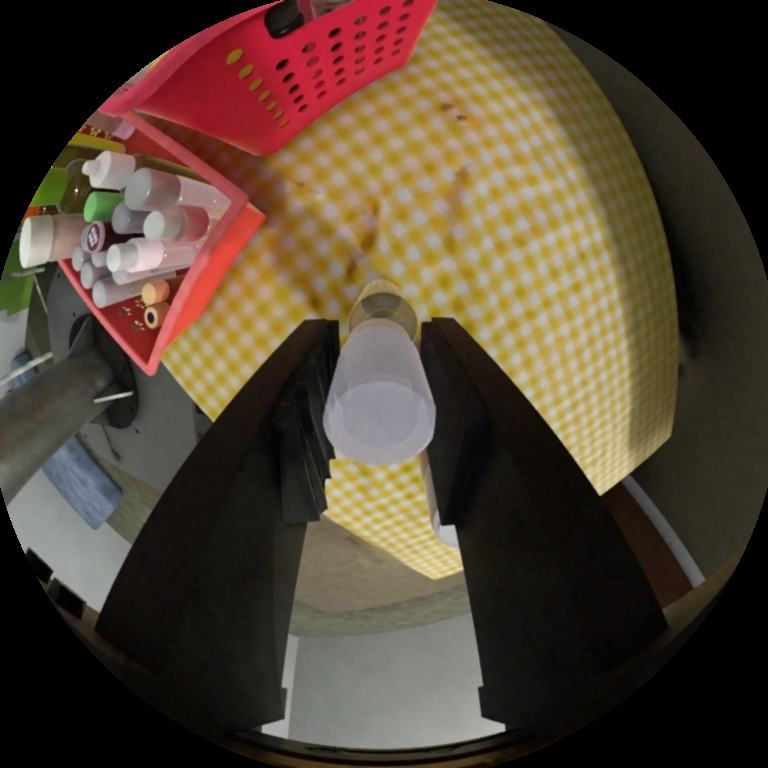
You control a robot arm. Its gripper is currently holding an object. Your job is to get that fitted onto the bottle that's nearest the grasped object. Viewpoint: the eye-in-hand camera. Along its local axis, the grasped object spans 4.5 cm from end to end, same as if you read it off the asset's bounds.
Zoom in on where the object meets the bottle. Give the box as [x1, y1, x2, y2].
[290, 270, 500, 480]
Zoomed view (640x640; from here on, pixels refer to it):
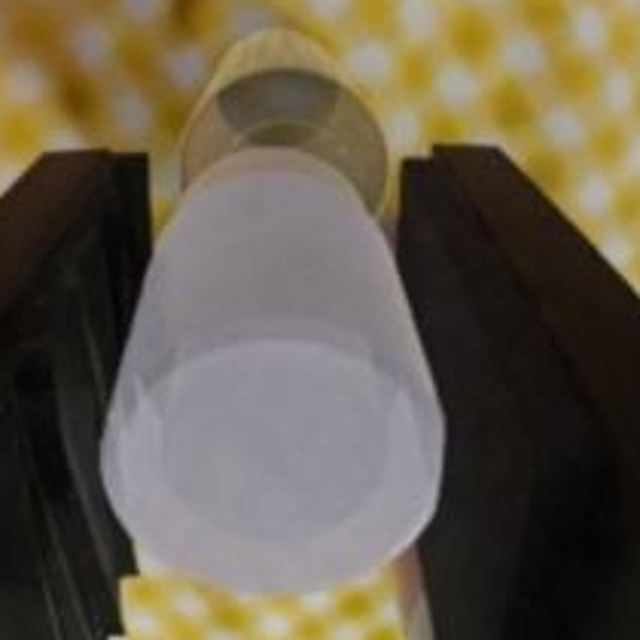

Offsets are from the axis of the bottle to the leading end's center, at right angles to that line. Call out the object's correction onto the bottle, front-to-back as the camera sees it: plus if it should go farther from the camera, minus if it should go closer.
-2.5 mm

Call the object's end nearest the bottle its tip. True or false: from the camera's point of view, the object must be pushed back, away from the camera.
False

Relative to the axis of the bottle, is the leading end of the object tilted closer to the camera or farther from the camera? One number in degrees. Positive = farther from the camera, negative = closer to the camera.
-2.4

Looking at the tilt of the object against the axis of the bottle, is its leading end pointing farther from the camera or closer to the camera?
closer

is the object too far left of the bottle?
yes

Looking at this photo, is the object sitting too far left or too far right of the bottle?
It's sitting too far left.

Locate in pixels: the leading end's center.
(270, 244)

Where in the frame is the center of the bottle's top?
(285, 188)

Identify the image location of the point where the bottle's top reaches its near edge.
(282, 121)

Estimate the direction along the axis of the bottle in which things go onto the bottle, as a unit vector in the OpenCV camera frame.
[-0.02, -0.43, 0.90]

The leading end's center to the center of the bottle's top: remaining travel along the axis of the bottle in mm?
Unclear when looking along the axis: about 11 to 23 mm. A look from the side would help.

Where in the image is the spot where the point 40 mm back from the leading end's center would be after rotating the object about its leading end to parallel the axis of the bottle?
(273, 422)

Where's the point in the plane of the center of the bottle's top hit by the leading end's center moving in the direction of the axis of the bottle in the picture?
(270, 207)
